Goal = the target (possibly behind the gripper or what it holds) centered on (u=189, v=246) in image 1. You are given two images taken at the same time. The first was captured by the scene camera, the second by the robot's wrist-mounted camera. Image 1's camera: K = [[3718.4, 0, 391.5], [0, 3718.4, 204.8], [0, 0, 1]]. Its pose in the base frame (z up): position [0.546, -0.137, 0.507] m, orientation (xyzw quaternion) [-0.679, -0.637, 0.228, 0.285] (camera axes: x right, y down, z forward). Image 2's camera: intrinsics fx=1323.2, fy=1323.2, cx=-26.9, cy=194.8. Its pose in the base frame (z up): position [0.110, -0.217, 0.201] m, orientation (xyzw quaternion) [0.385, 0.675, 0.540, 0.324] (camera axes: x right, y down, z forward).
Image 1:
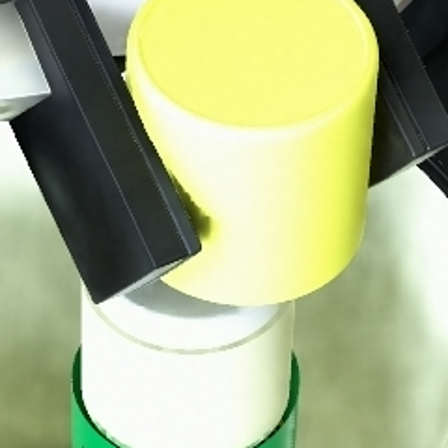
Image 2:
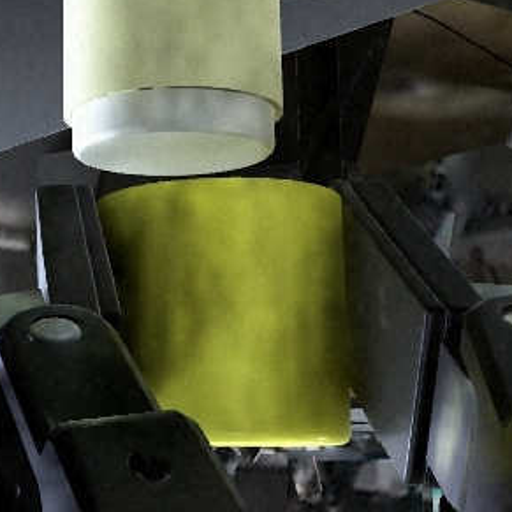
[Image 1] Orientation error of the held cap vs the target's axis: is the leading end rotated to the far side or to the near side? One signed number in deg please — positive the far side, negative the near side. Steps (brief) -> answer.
Leading end at [243, 214]
20 mm back along its center line: [250, 101]
If it were straight, that would be at [247, 102]
The difference has a component of 0.4 px to the far side
At about 5.98 px/mm, that's 0.4 / 5.98 = 0.1 mm
Its rear end leans asin(0.1 / 20) = 0° that way
=> 0

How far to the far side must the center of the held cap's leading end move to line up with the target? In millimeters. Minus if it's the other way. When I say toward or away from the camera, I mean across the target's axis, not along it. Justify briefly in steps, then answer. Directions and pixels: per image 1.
Image 1: leading end at [243, 214], target at [189, 246]
Image 2: leading end at [216, 202], target at [172, 155]
Let g be the gap along the axis, d the offset away from image 1's camera, and s the offset to the right in image 1
s ≈ 6.5 mm
In image 1 it looks 4.0 mm out along the axis: 0.67 g + 0.74 d - 0.01 s = 4.0
In image 2 it looks 6.0 mm out along the axis: 0.97 g - 0.17 d + 0.16 s = 6.0
Solving: g = 5.2 mm, d = 0.7 mm
=> -0.7

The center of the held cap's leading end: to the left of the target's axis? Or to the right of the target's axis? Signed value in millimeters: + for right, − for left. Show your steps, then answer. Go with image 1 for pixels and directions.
Leading end at [243, 214], target at [189, 246]
Gap along the axis ≈ 5.2 mm
Pushed straight on, it lands at [242, 243]
Its miss has a component of 52.3 px right
Scale that way ≈ 8.03 px/mm
Offset = 52.3 / 8.03 = 6.5 mm
=> 6.5
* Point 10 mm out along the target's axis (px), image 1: [191, 191]
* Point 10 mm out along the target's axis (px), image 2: [173, 235]
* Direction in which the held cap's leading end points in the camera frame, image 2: [0.01, -0.98, 0.20]
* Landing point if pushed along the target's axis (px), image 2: [215, 162]
